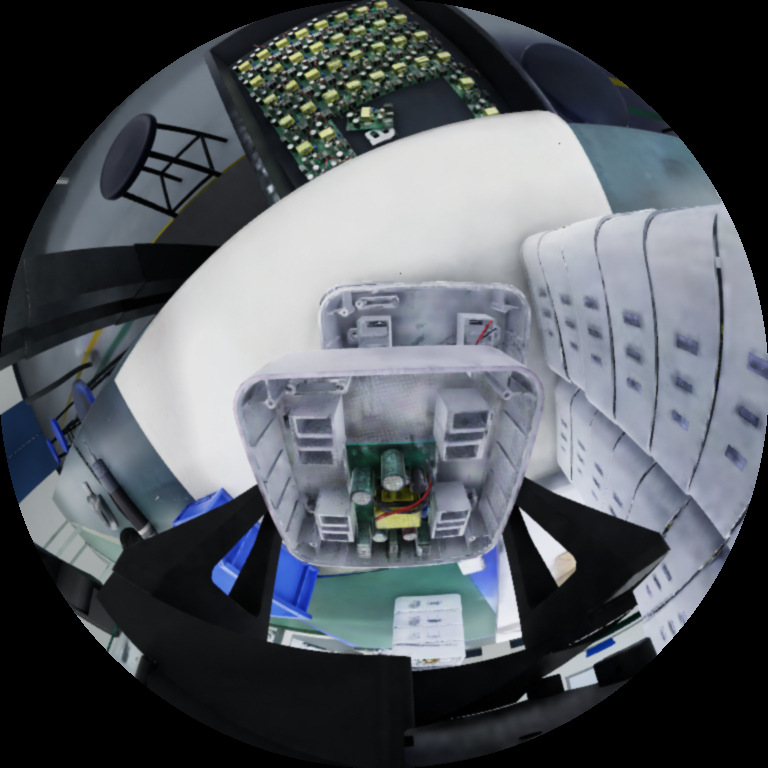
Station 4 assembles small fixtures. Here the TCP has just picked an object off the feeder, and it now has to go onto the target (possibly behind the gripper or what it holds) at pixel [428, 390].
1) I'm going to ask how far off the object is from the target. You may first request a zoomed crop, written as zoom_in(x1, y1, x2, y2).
zoom_in(170, 240, 590, 660)
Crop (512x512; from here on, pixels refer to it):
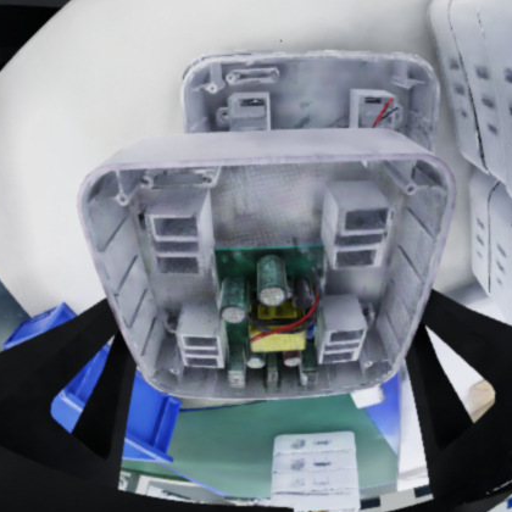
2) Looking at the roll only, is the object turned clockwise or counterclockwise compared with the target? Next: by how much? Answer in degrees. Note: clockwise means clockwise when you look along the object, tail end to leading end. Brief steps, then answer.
Across its leading end, its midline runs from (137, 267) to (399, 257)
Matched to the target, that would run from (137, 270) to (400, 255)
So it's rolled about 1° clockwise
Answer: 1° clockwise
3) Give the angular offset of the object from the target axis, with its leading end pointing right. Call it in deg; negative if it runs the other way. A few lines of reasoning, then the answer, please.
Leading end at (268, 267)
20 mm back along its center line: (270, 310)
If it were straight, that would be at (264, 310)
The difference has a component of 5.9 px right
At about 3.5 px/mm, that's 5.9 / 3.5 = 1.7 mm
Its tail end leans asin(1.7 / 20) = 5° that way, so its leading end points left
Answer: -5
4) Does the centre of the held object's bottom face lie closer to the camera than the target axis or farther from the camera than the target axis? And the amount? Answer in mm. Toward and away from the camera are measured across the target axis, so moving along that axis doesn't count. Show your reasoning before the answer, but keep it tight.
Leading end at (268, 267), target at (314, 183)
Gap along the axis ≈ 23.7 mm
Pushed straight on, it lands at (272, 230)
Its miss has a component of 46.4 px farther from the camera
Scale that way ≈ 2.31 px/mm
Offset = 46.4 / 2.31 = 20.1 mm
Answer: 20.1 mm farther
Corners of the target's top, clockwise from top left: (174, 60), (442, 54), (413, 275), (207, 281)
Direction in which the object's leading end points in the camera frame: [-0.01, -0.37, 0.93]
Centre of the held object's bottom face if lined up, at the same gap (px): (320, 214)
